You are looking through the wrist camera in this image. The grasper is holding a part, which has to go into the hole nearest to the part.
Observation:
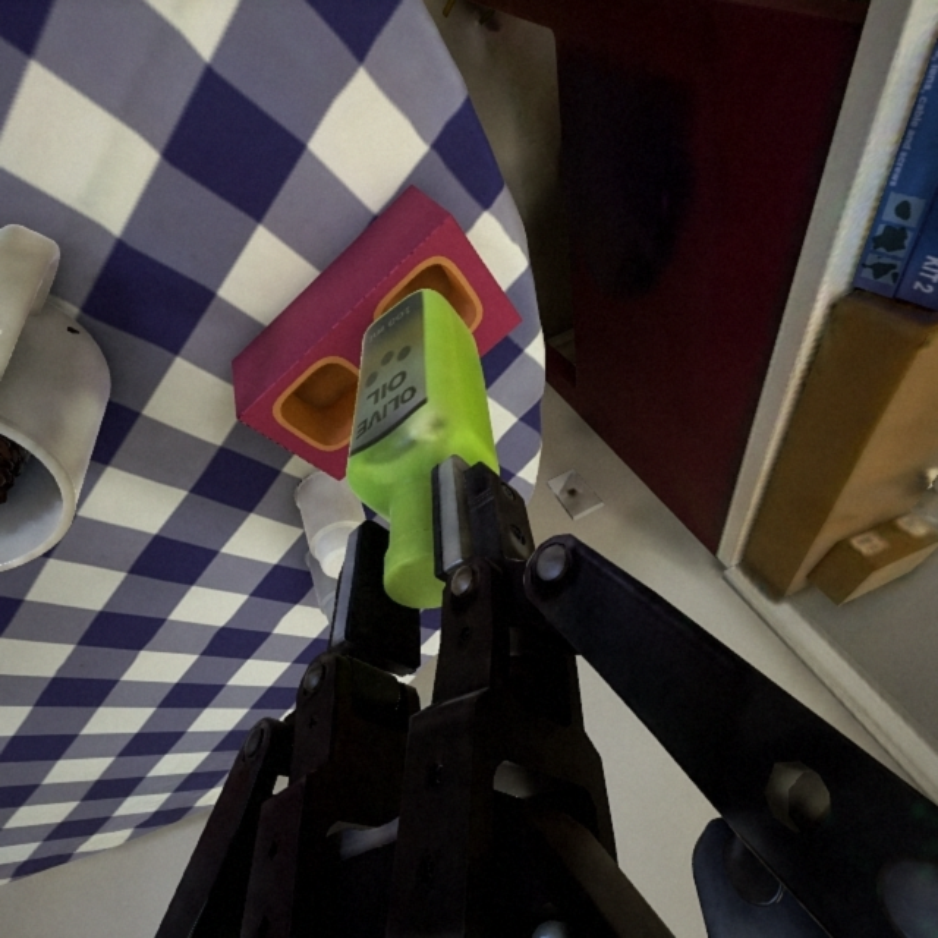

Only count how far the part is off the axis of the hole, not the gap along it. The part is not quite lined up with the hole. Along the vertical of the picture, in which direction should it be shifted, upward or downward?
Downward

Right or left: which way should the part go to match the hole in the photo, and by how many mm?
Right, 15 mm

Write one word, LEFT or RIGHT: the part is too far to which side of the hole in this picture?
LEFT

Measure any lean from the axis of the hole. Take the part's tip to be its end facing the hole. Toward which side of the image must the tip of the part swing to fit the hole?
Left
